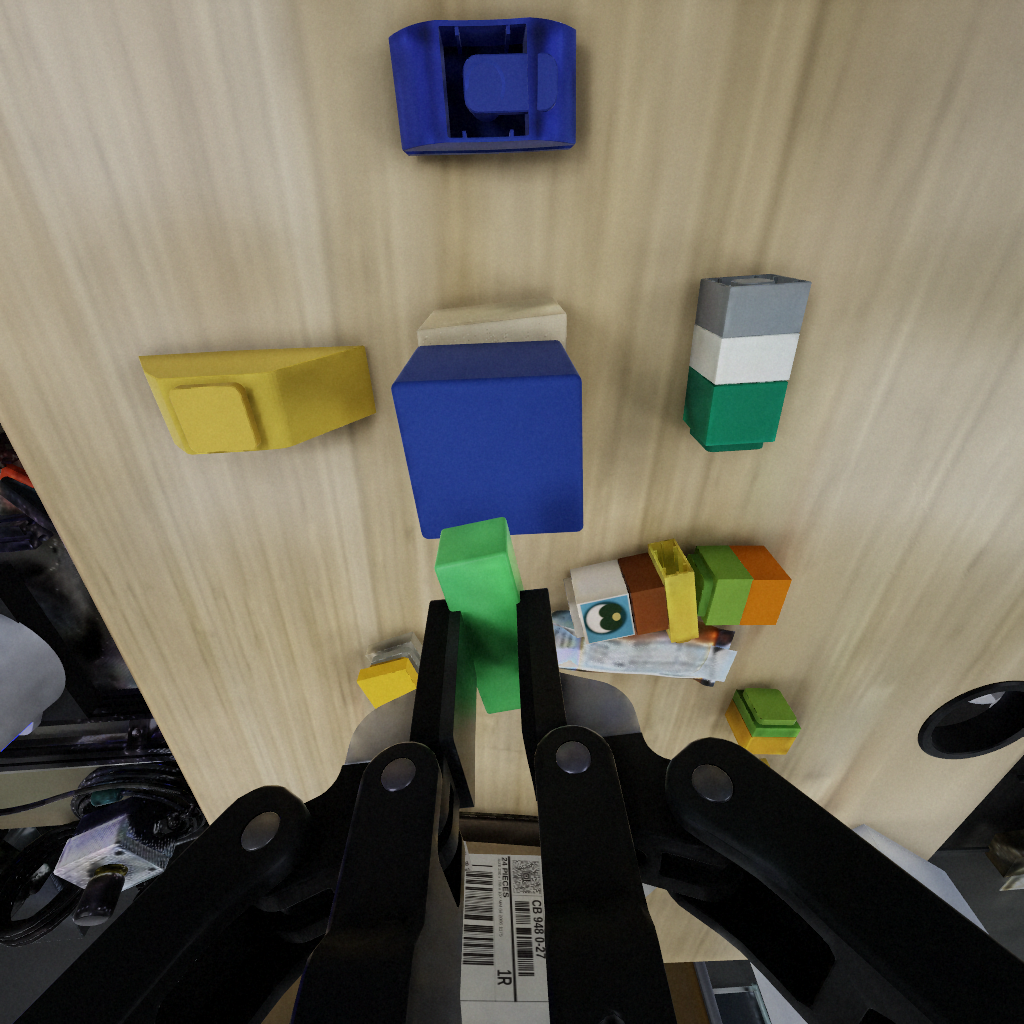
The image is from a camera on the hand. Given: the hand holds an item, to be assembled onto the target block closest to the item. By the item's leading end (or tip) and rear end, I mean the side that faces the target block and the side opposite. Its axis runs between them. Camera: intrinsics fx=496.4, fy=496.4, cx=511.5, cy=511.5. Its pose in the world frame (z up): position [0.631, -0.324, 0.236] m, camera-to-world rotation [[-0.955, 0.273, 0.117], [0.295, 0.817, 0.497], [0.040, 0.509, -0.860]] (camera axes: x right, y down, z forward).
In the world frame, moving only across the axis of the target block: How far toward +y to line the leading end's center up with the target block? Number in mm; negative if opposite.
-20.5
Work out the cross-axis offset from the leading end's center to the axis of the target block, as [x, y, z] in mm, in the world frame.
[-7.0, -20.5, 0.0]
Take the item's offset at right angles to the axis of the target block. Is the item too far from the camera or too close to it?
Too far from the camera, by 21.6 mm.
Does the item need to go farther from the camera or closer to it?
Closer to the camera, by 21.6 mm.
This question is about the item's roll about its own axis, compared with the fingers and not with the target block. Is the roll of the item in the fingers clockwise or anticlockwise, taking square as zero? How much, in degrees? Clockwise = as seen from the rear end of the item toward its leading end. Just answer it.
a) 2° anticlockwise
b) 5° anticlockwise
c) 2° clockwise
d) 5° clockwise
b
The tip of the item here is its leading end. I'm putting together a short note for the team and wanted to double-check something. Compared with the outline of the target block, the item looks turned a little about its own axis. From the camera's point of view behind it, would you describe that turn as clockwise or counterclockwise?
Counterclockwise
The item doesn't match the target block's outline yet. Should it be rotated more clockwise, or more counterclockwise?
It should be rotated more clockwise.
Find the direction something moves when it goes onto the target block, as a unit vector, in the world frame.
[0.00, 0.00, -1.00]
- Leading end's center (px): (495, 600)
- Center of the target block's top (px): (495, 466)
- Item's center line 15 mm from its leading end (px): (496, 643)
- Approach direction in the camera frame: [-0.04, -0.51, 0.86]
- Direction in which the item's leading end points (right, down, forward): [-0.04, -0.51, 0.86]
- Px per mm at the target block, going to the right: 3.4
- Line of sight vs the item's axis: 40°
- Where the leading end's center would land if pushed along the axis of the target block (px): (494, 528)
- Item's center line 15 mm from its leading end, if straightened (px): (496, 643)
